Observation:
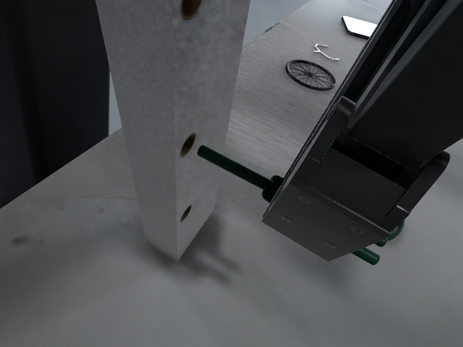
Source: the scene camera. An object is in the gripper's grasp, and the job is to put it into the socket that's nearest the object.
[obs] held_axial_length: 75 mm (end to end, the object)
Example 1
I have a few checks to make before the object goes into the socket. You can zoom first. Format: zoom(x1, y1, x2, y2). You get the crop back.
zoom(150, 90, 270, 210)
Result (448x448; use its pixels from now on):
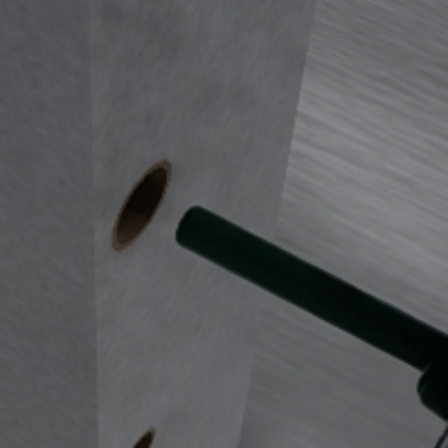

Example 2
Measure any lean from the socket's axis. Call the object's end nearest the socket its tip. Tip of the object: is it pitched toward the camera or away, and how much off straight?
Toward, 4°

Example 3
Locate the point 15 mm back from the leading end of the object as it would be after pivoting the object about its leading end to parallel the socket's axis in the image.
(312, 292)

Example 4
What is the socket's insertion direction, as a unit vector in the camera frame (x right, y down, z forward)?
[-0.86, -0.48, 0.18]

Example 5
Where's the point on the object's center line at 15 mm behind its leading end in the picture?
(312, 294)

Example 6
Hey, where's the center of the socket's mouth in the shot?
(141, 205)

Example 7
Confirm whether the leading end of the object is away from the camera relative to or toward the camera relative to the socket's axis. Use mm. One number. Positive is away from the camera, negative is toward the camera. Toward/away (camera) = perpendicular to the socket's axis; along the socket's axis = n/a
-3.8

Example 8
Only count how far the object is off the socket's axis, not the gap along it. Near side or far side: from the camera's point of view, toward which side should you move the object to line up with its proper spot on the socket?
Far side

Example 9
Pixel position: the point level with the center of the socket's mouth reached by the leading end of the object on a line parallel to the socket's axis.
(133, 195)

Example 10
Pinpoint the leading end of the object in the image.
(181, 221)

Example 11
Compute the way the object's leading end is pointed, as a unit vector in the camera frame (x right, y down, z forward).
[-0.87, -0.49, 0.11]
